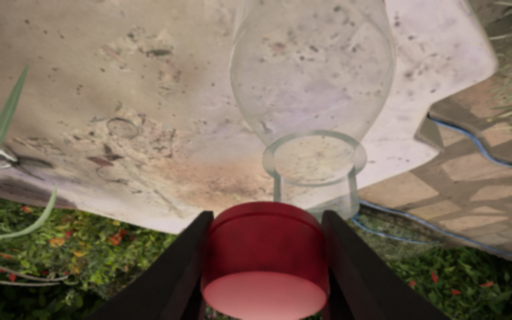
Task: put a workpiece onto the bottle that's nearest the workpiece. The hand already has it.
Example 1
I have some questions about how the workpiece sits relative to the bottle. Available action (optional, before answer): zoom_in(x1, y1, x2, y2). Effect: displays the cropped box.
zoom_in(100, 50, 370, 320)
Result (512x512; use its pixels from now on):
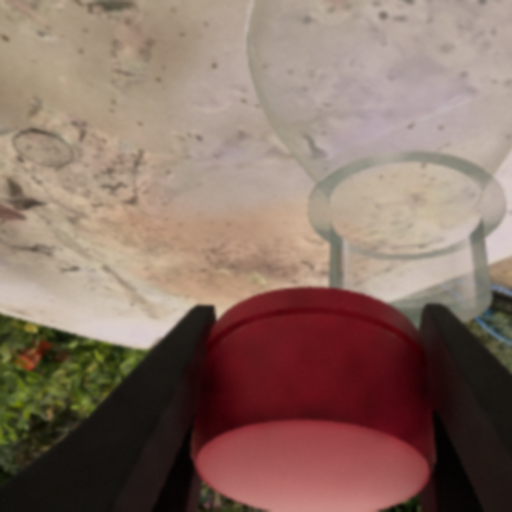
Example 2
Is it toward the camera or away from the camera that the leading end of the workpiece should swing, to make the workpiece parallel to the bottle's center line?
toward
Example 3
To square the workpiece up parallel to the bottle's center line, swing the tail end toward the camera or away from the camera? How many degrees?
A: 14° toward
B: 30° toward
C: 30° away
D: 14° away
D
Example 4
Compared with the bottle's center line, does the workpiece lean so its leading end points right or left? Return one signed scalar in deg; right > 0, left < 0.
-2
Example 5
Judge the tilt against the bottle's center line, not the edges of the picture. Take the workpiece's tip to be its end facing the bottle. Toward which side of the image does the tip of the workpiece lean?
Left
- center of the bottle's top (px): [408, 302]
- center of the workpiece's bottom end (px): [315, 353]
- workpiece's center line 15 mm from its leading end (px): [312, 453]
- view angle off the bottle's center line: 67°
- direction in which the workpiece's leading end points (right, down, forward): [0.05, -0.70, 0.72]
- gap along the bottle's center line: 9.0 mm
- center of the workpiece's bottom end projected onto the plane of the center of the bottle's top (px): [317, 297]
